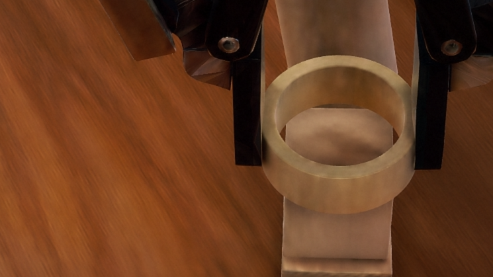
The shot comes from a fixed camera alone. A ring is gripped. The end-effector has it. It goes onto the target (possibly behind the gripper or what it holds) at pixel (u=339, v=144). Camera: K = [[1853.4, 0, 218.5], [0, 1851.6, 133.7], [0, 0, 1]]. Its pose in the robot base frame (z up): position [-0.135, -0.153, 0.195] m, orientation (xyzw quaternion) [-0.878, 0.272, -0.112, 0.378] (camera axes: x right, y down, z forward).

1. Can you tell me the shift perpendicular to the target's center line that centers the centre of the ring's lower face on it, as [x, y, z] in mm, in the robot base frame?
[5.6, 6.8, 0.0]
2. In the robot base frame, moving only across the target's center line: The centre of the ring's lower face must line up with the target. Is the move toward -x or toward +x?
+x
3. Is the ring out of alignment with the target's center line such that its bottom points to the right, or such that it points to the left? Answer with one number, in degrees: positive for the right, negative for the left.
1
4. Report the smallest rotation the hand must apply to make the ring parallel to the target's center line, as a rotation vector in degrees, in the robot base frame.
[-5, 5, 0]
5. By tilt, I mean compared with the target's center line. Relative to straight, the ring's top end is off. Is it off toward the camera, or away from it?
toward
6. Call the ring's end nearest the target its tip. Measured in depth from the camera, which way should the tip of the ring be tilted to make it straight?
Toward the camera
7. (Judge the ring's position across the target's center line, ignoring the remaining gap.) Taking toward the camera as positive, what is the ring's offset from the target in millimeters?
8.8 mm
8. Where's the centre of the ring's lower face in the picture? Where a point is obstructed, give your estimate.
[338, 152]
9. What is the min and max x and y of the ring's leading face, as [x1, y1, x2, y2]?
[259, 93, 417, 216]
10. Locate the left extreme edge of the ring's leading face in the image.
[259, 149]
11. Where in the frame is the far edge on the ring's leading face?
[341, 93]
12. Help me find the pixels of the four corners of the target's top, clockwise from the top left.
[285, 106], [392, 108], [395, 184], [284, 181]
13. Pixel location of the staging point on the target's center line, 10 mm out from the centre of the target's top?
[341, 116]
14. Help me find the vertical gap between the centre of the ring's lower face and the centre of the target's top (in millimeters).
5.3 mm
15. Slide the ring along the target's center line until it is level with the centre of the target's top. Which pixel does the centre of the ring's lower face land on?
[338, 167]
